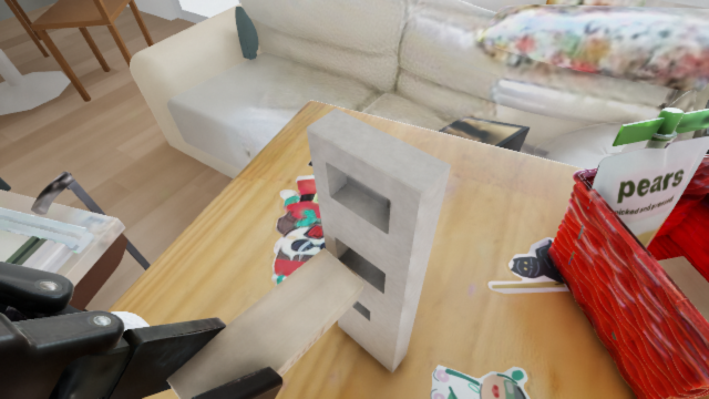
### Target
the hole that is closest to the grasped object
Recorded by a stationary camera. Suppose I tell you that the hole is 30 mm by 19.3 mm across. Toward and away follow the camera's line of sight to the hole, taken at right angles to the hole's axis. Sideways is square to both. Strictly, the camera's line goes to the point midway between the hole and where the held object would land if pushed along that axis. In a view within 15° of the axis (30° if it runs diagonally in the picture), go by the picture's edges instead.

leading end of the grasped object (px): (341, 273)
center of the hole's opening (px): (359, 265)
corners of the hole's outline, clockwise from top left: (334, 236), (385, 273), (384, 294), (337, 258)
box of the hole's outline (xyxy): [334, 236, 385, 294]
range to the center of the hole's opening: 16.6 cm
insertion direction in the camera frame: [0.66, -0.57, 0.49]
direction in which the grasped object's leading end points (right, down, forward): [0.64, -0.47, 0.61]
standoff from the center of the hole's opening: 8 mm
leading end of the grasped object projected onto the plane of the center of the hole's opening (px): (353, 261)
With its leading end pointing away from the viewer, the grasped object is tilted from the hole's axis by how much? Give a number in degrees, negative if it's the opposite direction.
9
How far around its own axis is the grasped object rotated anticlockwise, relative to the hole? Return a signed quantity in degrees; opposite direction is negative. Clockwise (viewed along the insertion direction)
-9
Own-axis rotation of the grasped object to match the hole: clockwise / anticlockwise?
anticlockwise
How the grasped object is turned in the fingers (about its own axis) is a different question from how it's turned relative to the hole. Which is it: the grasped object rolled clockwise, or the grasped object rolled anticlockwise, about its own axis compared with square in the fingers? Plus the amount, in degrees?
clockwise, 9°
